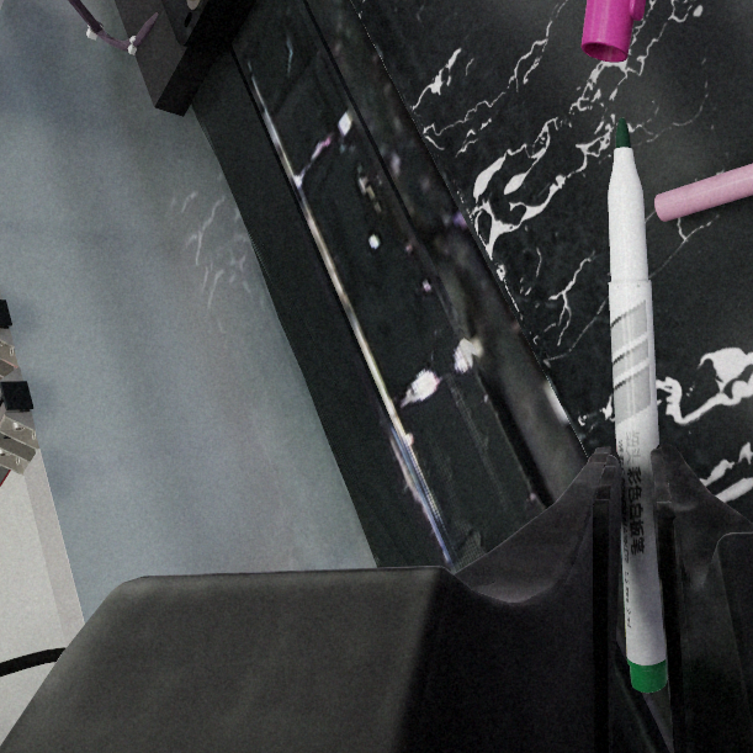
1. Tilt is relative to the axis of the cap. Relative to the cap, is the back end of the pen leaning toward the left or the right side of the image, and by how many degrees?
Toward the right side, 12 degrees

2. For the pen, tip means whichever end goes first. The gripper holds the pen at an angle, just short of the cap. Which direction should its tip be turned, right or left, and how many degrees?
Right, 12 degrees

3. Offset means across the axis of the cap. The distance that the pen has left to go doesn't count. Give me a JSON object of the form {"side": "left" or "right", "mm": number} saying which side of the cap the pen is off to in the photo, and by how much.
{"side": "right", "mm": 6}

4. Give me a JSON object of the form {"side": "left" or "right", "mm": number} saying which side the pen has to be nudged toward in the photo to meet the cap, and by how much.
{"side": "left", "mm": 6}

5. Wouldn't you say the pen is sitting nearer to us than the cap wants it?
Yes
